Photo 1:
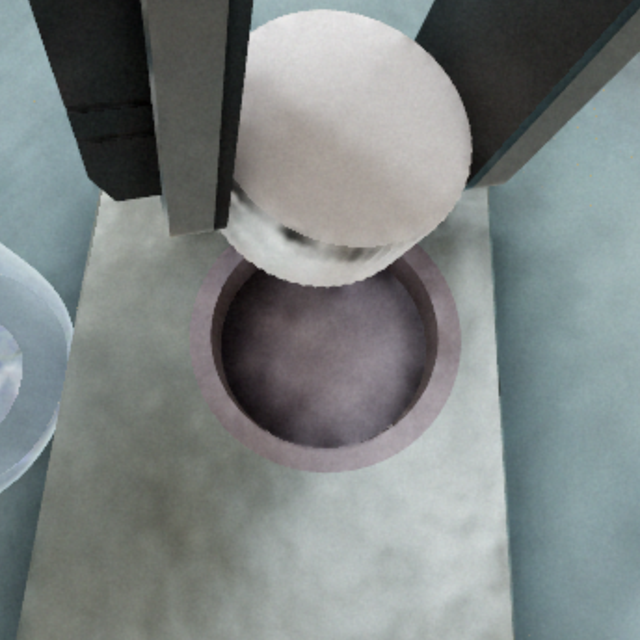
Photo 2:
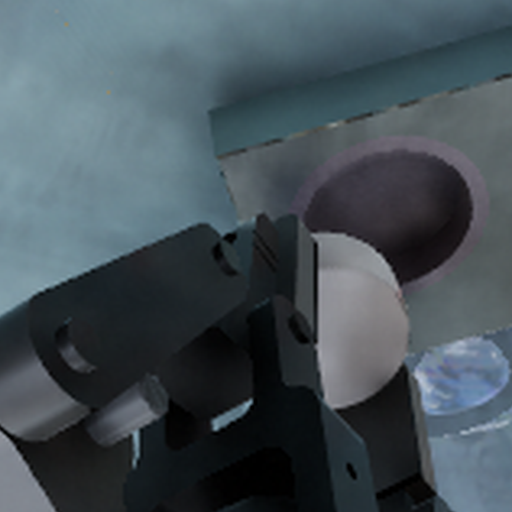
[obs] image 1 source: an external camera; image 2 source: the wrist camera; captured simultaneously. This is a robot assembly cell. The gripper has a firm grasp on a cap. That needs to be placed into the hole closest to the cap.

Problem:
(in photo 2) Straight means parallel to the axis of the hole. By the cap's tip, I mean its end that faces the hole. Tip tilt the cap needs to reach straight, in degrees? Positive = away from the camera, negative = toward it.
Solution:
-15°
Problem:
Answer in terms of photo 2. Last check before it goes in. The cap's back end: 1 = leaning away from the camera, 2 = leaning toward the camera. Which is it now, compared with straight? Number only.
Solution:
2
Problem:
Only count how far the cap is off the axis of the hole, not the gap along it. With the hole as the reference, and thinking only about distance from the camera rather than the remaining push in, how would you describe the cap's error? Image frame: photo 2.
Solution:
Further from the camera than the target
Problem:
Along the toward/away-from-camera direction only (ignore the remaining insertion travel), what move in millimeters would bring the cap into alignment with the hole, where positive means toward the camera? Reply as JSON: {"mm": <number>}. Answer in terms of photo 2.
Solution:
{"mm": 2.2}
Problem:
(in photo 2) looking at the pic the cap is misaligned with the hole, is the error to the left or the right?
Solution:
to the left
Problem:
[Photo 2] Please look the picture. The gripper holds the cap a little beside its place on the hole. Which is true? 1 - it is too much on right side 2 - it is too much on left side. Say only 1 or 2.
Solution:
2
